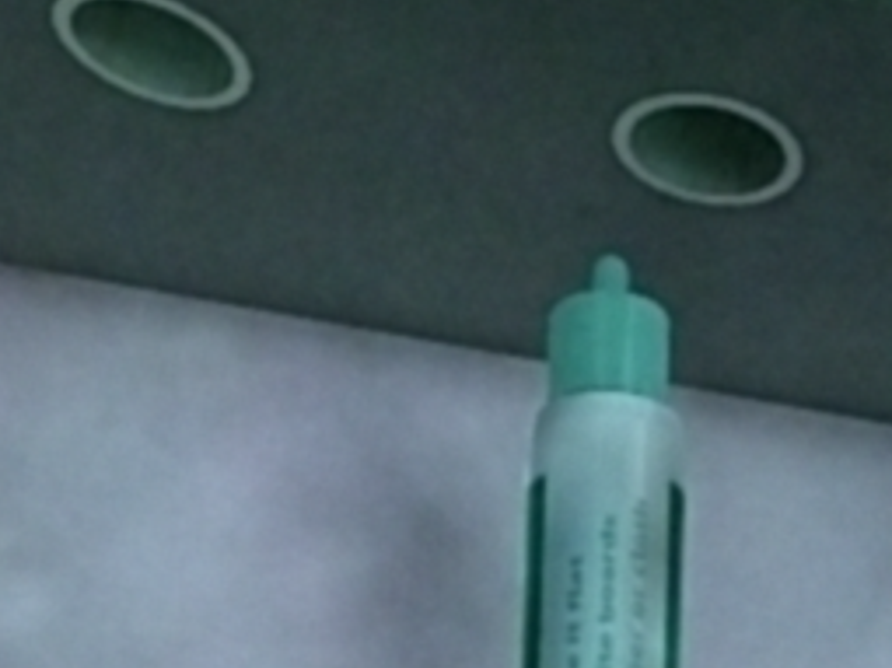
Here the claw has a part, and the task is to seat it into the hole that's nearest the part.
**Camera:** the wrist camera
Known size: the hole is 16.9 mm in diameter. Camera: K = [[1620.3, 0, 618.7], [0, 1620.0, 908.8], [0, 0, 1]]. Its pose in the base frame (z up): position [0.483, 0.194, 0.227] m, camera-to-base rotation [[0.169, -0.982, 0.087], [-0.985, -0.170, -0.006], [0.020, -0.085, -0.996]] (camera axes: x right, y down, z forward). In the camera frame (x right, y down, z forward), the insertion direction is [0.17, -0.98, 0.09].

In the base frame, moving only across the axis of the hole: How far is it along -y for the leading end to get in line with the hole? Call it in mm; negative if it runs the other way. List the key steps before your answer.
Move right ≈ 8.0 mm, along [0.00, -1.00, -0.05]
Move to the far side ≈ -0.5 mm, along [0.00, 0.05, -1.00]
y: 8.0 × -1.0 + -0.5 × 0.05 = -8.0 mm
Answer: 8.0
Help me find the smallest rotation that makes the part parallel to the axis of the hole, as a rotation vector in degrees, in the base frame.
[0, -4, -8]
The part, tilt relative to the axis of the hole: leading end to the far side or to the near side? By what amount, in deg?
Far side, 5 degrees
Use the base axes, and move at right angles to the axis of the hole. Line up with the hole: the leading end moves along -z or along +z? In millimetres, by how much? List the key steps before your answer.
Move right ≈ 8.0 mm, along [0.00, -1.00, -0.05]
Move to the far side ≈ -0.5 mm, along [0.00, 0.05, -1.00]
z: 8.0 × -0.05 + -0.5 × -1.0 = 0.1 mm
Answer: +z, 0.1 mm
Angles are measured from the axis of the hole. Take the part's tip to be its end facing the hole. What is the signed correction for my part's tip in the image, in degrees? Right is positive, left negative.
8°
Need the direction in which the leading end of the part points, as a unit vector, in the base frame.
[0.99, 0.14, -0.07]
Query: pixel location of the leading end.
(611, 258)
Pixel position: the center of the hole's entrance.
(707, 152)
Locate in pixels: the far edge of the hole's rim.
(698, 193)
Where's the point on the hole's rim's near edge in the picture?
(717, 106)
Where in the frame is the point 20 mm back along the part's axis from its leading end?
(605, 436)
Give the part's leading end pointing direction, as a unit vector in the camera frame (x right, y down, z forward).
[0.03, -0.99, 0.16]
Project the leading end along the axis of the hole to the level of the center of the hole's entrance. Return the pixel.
(632, 139)
